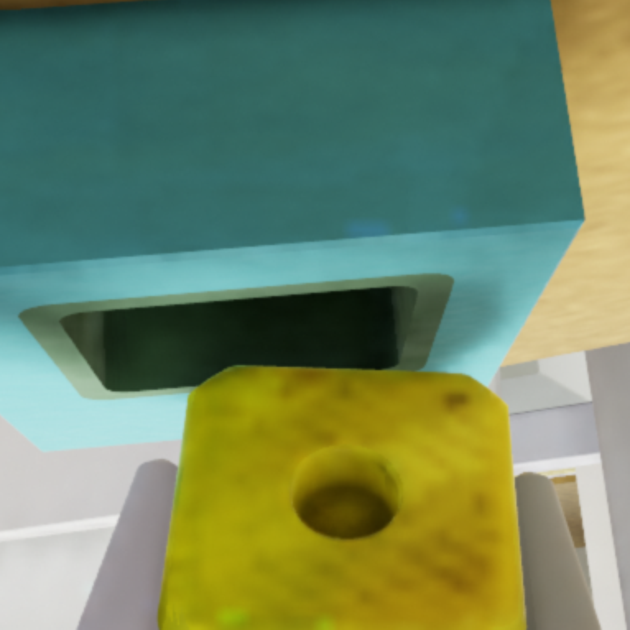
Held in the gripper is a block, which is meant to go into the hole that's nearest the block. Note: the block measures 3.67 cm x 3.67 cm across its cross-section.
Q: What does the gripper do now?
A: Tilt the block's back end 7 deg right and 28 deg farther from the camera, pivoting on its leading end. Move the block 10.8 mm left and 10.3 mm closer to the camera. Then guide it straight in.
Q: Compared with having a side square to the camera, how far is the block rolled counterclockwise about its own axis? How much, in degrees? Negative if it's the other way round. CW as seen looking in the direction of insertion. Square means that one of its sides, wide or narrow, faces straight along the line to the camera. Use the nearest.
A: 0
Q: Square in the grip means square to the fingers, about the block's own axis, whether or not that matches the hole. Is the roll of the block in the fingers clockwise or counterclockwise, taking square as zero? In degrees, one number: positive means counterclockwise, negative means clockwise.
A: 1
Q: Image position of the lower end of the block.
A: (345, 454)
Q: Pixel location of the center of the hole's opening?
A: (247, 345)
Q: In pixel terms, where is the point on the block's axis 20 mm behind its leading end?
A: (341, 595)
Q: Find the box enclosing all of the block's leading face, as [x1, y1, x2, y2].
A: [194, 355, 504, 539]
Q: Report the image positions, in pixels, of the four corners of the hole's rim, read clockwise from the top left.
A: (53, 314), (420, 283), (398, 368), (108, 393)
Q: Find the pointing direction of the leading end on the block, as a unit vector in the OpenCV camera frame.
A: [0.02, -0.71, 0.71]
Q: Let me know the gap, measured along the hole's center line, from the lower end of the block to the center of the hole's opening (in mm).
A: 12.6 mm
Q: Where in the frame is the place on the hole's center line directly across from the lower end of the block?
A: (255, 448)
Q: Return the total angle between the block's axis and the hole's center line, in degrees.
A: 28 deg
